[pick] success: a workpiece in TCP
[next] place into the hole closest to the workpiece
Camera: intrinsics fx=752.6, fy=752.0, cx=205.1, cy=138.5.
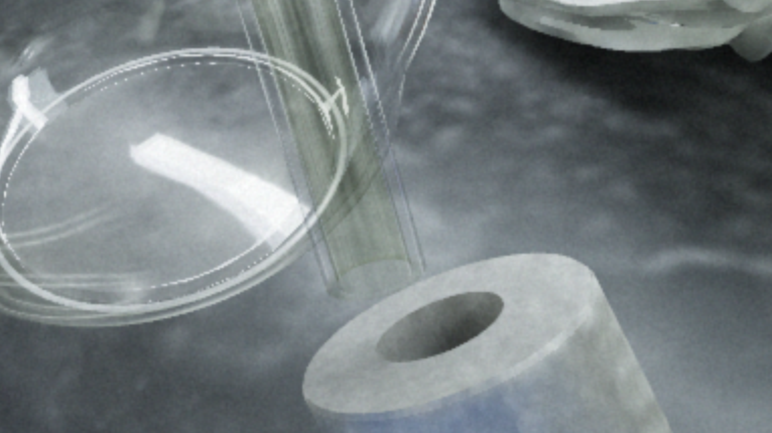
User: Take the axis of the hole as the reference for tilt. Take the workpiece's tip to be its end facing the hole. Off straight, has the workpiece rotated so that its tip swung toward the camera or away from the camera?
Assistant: Away from the camera
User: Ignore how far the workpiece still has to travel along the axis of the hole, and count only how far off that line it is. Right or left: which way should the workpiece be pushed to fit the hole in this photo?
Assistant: It should be pushed to the right.
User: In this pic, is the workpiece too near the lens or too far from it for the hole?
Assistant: Too near
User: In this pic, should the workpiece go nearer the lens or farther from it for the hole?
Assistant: Farther
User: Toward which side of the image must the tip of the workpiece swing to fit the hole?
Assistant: Right
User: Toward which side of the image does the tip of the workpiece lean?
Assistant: Left
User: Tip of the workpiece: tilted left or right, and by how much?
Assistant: Left by 9.7°
